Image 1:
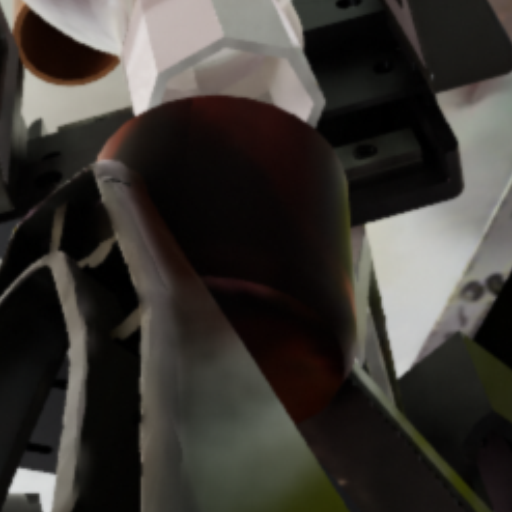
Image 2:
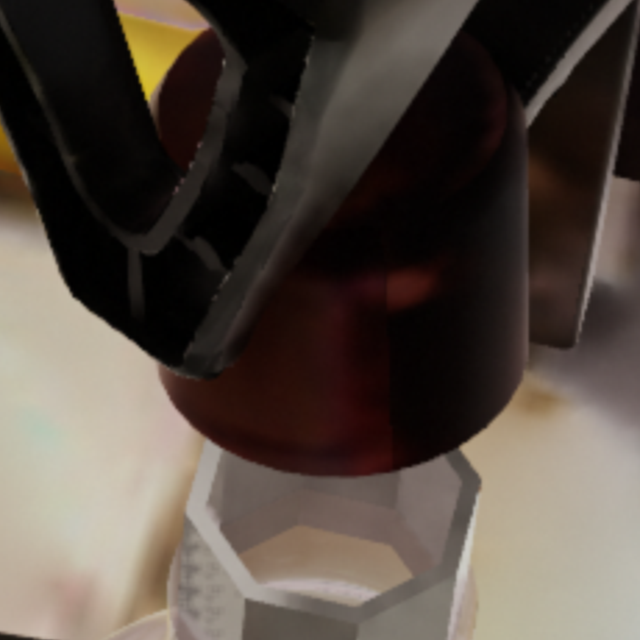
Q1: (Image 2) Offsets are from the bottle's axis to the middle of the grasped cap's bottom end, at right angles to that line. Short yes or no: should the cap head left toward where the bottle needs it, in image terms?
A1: No
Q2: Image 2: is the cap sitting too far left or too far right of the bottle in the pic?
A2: too far left
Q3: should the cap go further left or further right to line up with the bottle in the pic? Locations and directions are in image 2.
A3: further right
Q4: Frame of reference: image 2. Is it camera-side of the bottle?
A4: No.
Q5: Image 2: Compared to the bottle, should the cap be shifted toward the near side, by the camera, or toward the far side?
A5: Toward the near side, 4.2 mm.
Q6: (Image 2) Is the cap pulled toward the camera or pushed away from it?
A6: pushed
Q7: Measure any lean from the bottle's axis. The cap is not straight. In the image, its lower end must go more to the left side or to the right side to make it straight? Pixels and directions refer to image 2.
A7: left
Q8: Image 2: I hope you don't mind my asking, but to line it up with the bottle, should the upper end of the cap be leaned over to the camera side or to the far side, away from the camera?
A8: Camera side
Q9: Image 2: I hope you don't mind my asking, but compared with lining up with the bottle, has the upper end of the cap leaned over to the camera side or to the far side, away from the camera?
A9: Far side
